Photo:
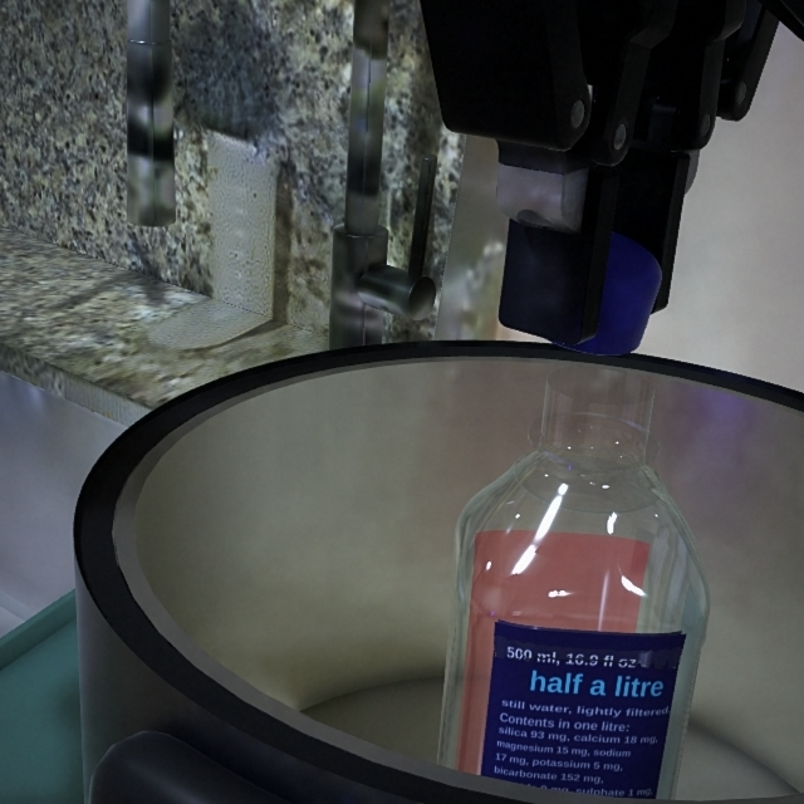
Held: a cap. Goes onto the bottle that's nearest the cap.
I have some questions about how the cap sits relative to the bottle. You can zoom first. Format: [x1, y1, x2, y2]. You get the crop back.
[420, 240, 680, 500]
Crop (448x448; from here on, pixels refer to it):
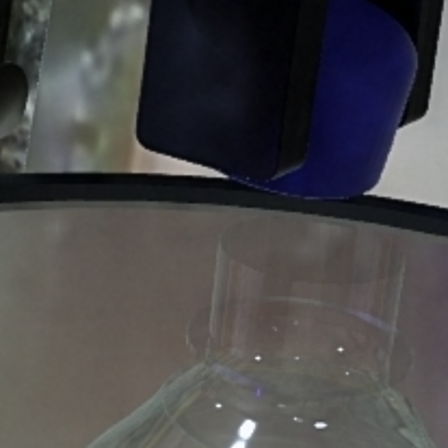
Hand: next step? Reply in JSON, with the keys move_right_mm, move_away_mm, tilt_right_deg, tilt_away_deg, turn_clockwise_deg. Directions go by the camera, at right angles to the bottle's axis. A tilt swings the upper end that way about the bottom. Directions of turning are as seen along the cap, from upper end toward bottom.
{"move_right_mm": 7.5, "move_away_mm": 0.1, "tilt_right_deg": -11, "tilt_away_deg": 5, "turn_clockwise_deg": 0}
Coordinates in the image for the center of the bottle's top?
(311, 248)
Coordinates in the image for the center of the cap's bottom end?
(268, 143)
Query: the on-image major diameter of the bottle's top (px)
187 px
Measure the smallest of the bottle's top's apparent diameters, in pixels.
65 px
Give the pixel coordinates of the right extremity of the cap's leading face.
(380, 176)
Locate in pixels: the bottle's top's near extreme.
(308, 282)
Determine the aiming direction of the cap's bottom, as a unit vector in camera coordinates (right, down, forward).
[-0.23, 0.85, 0.47]
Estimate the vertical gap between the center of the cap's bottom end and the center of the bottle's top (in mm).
14 mm
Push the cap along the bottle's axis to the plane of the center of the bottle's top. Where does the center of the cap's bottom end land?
(256, 242)
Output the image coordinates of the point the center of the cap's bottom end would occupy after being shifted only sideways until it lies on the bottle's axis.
(324, 149)
